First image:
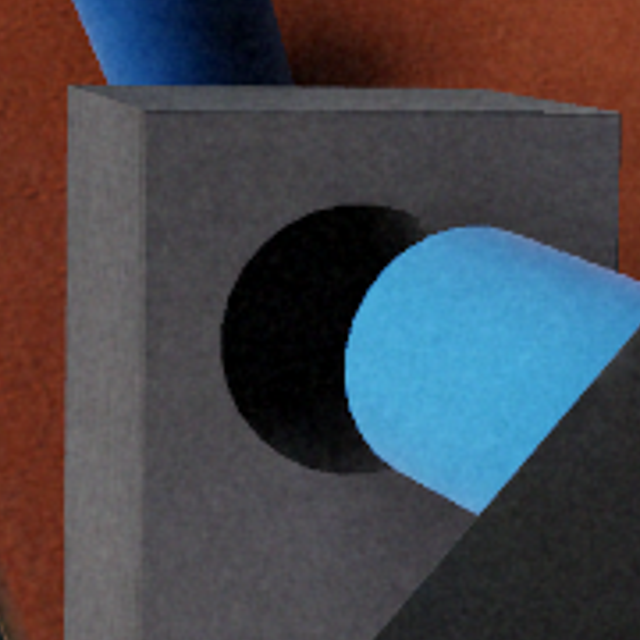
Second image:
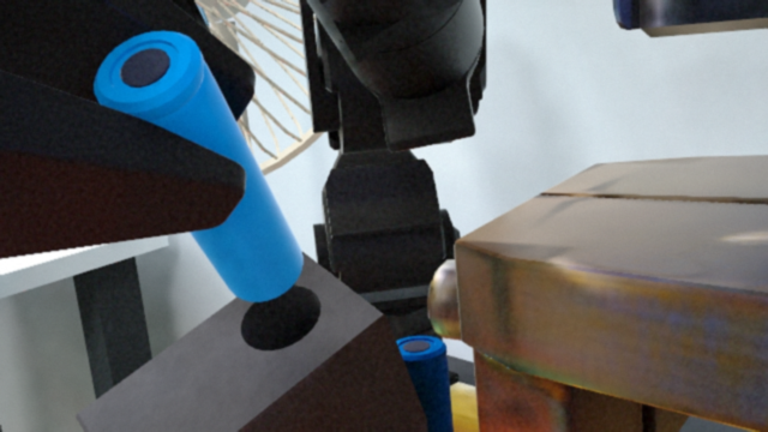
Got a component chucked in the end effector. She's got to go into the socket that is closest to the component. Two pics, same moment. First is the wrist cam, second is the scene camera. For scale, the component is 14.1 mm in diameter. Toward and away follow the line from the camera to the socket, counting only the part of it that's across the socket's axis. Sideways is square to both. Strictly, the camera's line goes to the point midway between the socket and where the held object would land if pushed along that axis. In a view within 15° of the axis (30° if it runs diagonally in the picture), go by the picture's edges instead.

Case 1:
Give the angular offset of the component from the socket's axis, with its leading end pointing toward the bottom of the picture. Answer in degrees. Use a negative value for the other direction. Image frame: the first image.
-6
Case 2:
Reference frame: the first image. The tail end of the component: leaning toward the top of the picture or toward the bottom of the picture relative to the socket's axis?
down
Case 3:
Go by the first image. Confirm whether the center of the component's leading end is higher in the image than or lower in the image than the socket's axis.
higher
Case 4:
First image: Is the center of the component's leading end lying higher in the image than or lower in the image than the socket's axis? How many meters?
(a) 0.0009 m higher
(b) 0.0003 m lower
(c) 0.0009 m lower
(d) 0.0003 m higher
a
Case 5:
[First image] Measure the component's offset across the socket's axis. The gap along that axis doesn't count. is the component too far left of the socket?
no
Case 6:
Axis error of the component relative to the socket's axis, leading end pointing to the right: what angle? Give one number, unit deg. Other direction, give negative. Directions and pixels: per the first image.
-13
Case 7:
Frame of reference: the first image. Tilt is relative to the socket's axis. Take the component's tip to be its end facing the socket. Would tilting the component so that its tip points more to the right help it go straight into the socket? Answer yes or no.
yes
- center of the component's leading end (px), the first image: [456, 351]
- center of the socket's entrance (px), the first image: [357, 339]
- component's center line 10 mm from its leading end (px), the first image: [548, 394]
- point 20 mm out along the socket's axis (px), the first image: [442, 387]
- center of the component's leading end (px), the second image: [265, 268]
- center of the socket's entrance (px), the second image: [280, 317]
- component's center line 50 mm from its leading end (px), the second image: [143, 65]
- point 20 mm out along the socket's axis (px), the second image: [241, 241]
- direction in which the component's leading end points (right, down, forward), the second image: [0.19, 0.56, 0.81]
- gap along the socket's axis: 0.0137 m
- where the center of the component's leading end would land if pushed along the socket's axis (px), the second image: [291, 319]
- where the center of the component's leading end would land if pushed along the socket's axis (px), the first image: [397, 322]
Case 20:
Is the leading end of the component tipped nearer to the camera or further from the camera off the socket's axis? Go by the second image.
further
